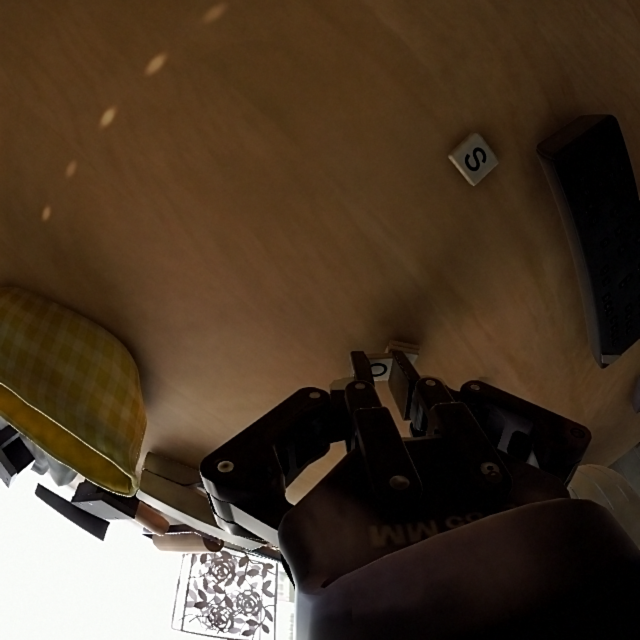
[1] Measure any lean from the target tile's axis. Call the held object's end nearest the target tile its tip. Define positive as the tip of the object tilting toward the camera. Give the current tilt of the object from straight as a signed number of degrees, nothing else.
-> 5

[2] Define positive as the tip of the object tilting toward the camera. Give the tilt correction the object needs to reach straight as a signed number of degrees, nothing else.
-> -5

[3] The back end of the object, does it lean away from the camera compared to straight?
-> Yes

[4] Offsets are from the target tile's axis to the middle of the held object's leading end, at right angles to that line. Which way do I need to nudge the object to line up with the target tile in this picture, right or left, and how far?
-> Right, 13 mm

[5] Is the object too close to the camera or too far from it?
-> Too close

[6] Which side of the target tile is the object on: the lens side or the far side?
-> the lens side

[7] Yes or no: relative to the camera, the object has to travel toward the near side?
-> No

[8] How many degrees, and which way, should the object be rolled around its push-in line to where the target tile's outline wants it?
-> 14° clockwise.

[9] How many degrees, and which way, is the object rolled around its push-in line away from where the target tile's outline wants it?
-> 14° counterclockwise.

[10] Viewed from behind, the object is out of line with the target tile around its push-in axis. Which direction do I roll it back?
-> Clockwise
